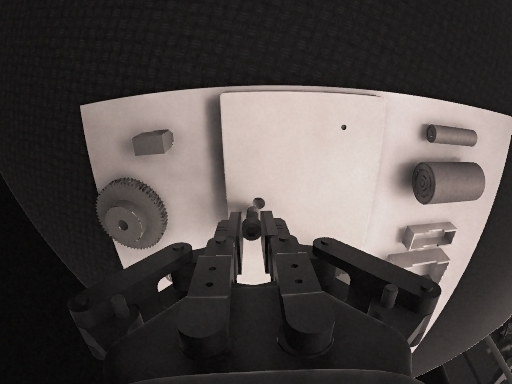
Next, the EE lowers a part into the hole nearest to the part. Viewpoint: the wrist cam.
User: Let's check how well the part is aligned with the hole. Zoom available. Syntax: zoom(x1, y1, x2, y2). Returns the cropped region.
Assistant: zoom(200, 160, 300, 260)
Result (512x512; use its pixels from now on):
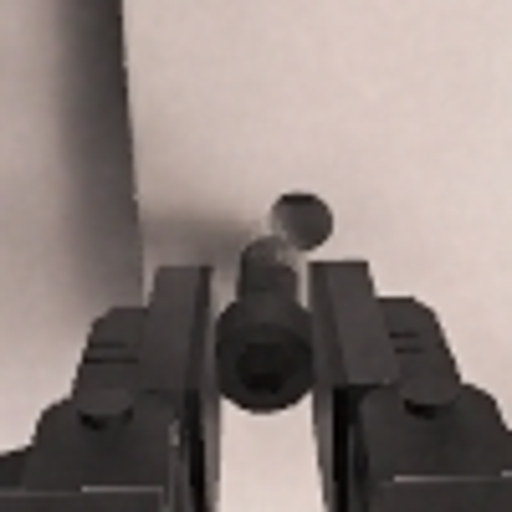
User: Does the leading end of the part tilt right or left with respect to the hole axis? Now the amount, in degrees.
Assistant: Right, 1°
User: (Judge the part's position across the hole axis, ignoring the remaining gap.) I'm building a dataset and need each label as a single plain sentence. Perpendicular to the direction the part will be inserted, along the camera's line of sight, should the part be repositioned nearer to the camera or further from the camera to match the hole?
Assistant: It should be repositioned nearer to the camera.
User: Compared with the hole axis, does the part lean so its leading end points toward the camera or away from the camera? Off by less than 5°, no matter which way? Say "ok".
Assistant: ok
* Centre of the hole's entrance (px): (299, 223)
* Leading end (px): (270, 262)
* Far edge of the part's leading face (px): (270, 289)
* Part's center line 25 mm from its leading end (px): (264, 357)
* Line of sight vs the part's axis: 26°
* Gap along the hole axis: 3 mm
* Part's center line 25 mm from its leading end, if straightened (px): (266, 369)
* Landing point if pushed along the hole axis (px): (270, 250)
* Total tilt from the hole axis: 4°
